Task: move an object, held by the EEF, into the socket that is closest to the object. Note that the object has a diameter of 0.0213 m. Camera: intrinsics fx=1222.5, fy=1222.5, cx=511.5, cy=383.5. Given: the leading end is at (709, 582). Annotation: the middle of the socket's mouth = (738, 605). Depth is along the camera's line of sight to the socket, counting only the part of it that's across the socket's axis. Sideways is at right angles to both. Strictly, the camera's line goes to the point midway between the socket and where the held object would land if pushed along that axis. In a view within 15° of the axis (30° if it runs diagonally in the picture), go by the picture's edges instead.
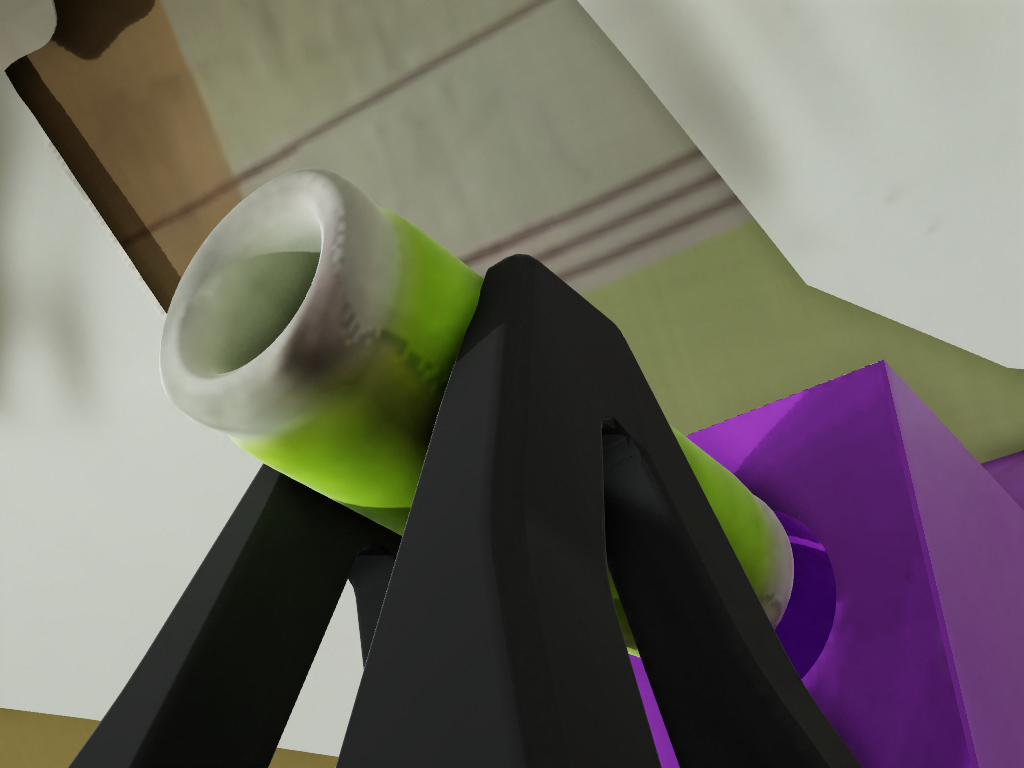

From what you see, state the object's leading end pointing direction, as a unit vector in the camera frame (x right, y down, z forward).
[0.61, 0.43, 0.66]
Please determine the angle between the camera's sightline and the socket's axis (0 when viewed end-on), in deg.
34
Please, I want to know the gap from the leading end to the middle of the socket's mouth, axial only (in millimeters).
2.9
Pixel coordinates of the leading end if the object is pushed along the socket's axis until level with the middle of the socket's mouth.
(723, 591)
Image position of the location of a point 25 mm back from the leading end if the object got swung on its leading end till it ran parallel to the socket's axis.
(574, 496)
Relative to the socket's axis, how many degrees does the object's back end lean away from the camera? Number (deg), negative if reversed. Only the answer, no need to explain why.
0
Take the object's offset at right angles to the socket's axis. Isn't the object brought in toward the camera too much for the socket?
No
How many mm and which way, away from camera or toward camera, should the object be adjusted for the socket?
2.5 mm toward the camera.
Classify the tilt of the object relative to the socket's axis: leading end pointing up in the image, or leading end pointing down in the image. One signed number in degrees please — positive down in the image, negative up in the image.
0
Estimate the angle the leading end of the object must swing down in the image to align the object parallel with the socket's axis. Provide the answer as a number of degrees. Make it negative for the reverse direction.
0
